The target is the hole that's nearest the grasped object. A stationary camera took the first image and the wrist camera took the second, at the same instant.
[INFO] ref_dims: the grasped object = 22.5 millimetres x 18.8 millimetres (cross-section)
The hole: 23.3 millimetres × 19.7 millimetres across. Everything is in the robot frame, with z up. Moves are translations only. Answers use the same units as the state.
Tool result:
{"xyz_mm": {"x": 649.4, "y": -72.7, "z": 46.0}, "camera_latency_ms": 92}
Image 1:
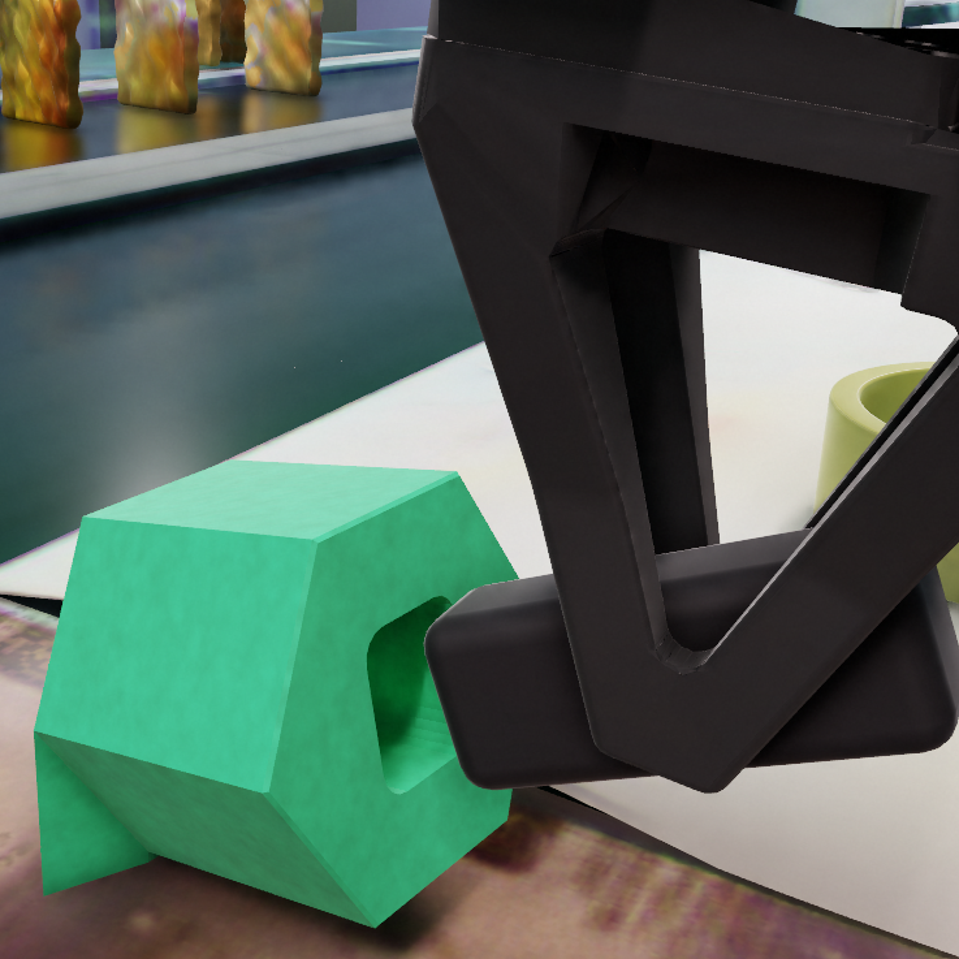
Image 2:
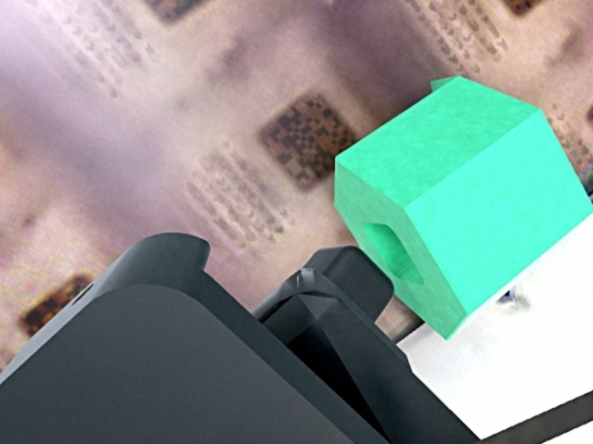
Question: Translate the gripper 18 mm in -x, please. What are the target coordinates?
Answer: {"x": 631.4, "y": -72.7, "z": 46.0}
